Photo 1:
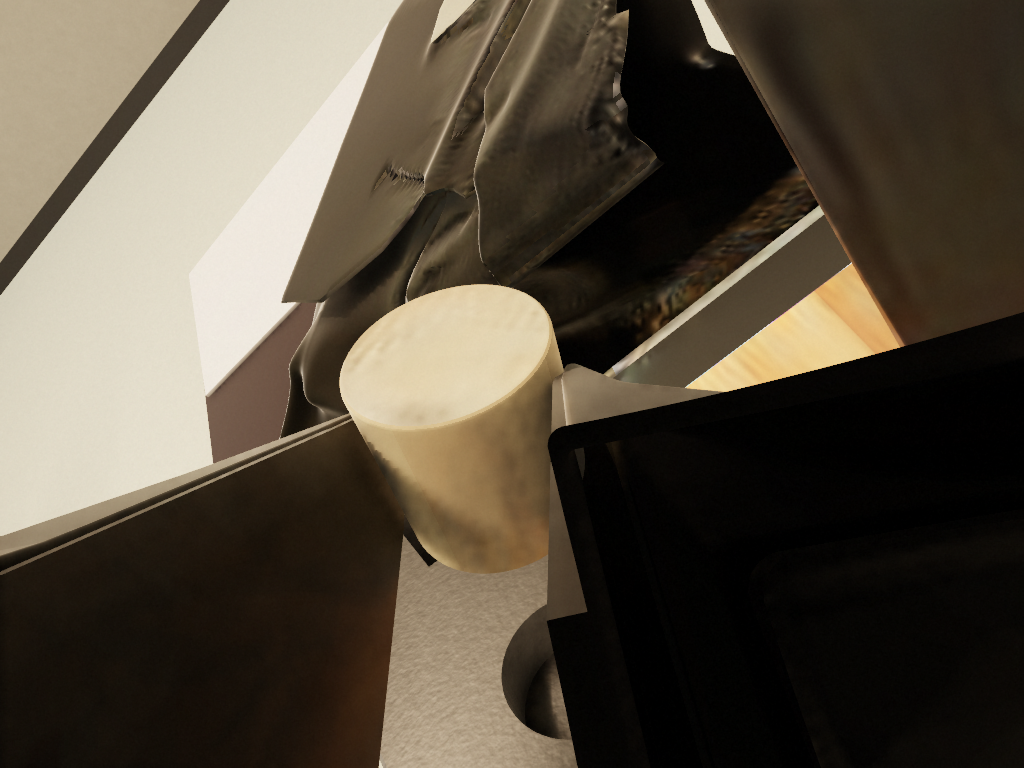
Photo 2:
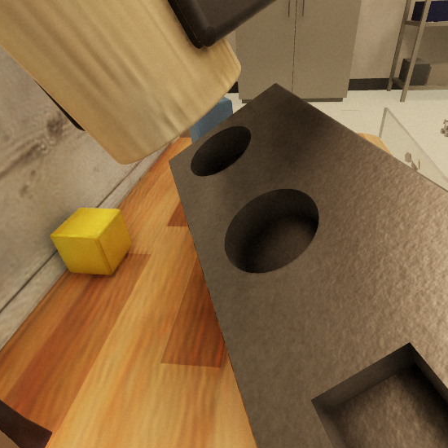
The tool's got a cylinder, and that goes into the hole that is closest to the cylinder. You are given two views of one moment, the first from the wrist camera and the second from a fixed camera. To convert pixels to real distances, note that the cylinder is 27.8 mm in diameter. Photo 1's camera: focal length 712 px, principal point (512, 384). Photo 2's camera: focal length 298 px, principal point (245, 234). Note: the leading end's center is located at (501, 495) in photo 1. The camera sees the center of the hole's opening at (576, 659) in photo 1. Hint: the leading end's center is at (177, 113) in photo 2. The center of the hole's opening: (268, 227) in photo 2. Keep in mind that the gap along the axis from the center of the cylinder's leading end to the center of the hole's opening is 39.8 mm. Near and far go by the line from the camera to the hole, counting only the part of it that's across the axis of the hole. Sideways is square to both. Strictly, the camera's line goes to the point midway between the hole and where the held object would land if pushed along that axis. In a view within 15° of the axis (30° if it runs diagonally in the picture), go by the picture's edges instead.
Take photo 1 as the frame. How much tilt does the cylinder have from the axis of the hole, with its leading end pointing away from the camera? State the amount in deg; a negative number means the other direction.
+7
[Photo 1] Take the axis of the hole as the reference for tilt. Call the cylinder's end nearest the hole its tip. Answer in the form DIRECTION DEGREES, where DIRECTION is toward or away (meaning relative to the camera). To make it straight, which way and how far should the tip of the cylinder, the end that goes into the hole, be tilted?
toward 7
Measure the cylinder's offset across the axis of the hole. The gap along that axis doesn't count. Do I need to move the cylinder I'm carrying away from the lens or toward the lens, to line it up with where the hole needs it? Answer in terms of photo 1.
I need to move it toward the lens.
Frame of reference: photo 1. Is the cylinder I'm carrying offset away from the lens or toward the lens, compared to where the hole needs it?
It's offset away from the lens.
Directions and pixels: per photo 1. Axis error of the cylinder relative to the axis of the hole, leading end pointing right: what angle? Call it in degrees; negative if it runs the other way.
-3
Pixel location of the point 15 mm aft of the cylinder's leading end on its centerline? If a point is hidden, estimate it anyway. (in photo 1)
(474, 427)
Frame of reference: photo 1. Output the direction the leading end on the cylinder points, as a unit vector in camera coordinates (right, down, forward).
[0.24, 0.73, 0.64]
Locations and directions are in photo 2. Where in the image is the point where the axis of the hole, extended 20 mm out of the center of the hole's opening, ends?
(233, 178)
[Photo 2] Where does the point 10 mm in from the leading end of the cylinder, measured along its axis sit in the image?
(137, 60)
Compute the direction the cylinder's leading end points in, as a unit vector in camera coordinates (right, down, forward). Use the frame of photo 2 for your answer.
[0.52, 0.63, 0.58]
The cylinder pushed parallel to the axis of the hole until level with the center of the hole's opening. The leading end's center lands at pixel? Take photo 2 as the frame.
(268, 235)
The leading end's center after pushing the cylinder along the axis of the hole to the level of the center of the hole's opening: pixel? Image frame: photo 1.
(573, 646)
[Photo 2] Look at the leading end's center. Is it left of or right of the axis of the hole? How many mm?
1.4 mm left
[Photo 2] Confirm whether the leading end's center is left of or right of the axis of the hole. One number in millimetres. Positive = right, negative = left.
-1.4
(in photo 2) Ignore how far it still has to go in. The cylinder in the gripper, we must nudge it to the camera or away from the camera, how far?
Away from the camera, 2.5 mm.
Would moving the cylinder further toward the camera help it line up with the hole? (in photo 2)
No
